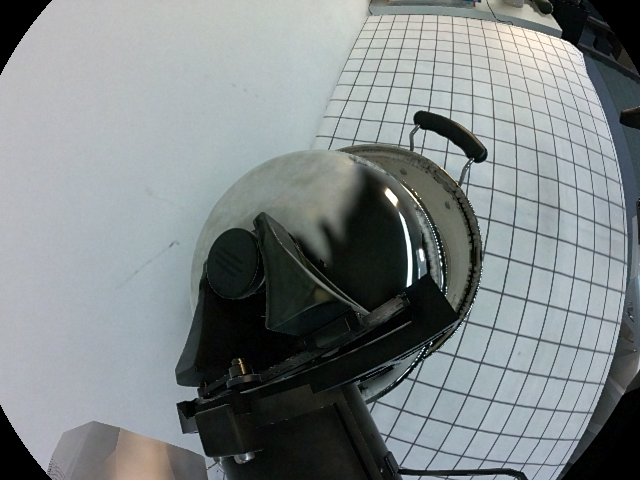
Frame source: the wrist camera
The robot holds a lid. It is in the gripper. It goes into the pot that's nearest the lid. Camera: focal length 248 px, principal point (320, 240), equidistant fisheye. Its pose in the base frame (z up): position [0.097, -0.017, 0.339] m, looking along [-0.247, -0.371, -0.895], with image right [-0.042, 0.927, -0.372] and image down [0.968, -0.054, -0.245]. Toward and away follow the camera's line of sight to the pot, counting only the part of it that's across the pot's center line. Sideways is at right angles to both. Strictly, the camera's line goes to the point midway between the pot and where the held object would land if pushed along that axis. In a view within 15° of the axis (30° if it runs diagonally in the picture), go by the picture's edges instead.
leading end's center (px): (297, 277)
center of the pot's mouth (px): (355, 250)
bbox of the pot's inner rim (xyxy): [254, 146, 479, 373]
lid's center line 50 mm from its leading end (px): (259, 268)
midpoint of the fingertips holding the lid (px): (242, 243)
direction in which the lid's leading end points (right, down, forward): [0.37, 0.24, 0.90]
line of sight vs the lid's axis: 27°
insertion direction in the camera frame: [0.37, 0.24, 0.90]
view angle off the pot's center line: 18°

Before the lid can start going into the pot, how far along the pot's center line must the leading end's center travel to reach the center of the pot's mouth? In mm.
Hard to tell at this size: about 39 to 62 mm. A closer look would help.
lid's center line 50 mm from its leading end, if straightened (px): (259, 267)

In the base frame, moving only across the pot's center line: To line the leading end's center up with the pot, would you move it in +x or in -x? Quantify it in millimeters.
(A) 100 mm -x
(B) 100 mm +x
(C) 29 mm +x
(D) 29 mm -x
D

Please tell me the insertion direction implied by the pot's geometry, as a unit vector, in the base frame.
[0.00, 0.00, -1.00]

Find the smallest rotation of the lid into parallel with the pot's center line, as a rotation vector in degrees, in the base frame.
[0, 0, 0]

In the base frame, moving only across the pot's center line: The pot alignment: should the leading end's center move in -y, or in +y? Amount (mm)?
+y, 35 mm

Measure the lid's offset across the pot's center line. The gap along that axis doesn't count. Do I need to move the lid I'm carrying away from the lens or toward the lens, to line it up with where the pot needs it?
I need to move it toward the lens.

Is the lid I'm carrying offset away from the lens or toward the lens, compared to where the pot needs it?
It's offset away from the lens.
